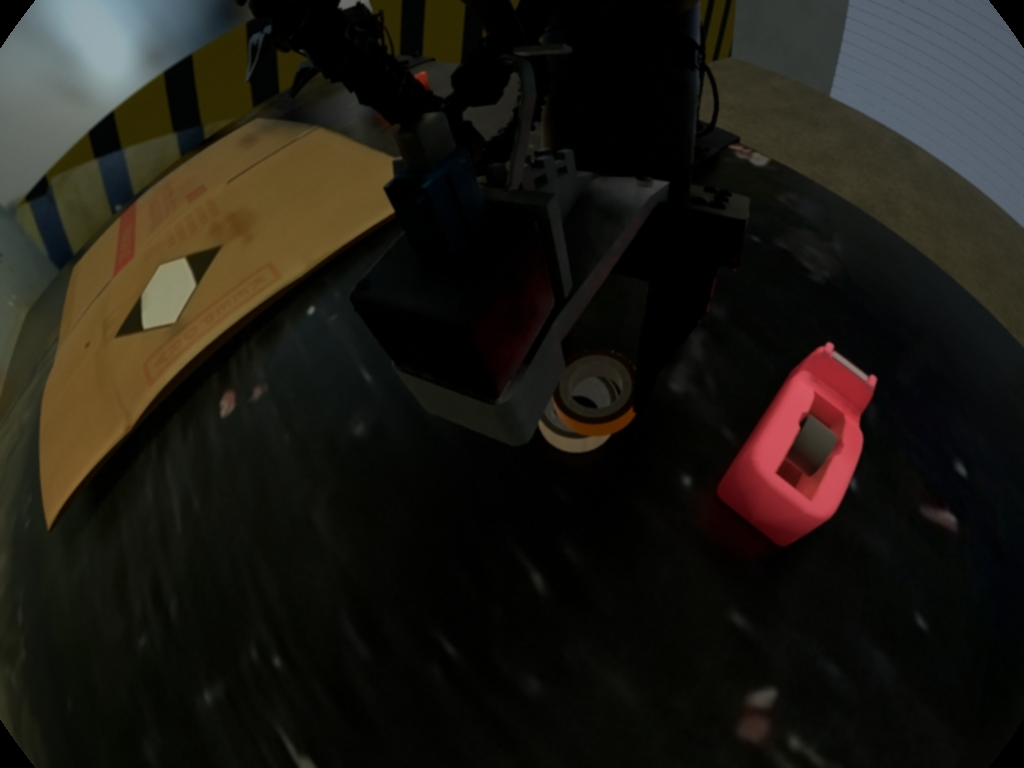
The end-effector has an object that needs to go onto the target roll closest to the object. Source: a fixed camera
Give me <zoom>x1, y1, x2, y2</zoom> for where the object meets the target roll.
<zoom>470, 280, 690, 500</zoom>
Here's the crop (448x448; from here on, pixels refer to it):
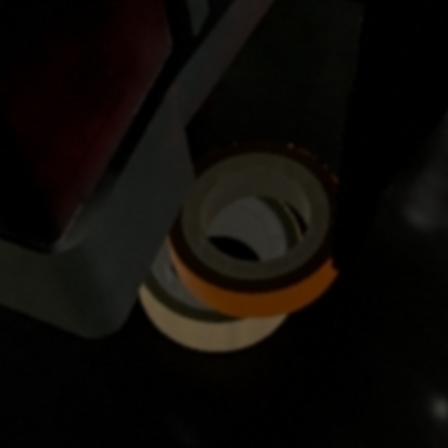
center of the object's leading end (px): [258, 240]
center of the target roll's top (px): [217, 246]
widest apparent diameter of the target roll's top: 170 px
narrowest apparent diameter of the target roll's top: 149 px
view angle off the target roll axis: 28°
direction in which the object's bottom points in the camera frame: [0.22, 0.53, 0.82]
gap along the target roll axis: 3 mm
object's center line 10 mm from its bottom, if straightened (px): [259, 219]
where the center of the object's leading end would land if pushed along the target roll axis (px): [257, 245]
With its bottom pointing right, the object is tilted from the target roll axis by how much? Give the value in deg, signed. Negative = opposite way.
5
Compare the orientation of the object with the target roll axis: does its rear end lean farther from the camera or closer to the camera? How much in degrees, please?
2° farther
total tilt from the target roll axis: 5°
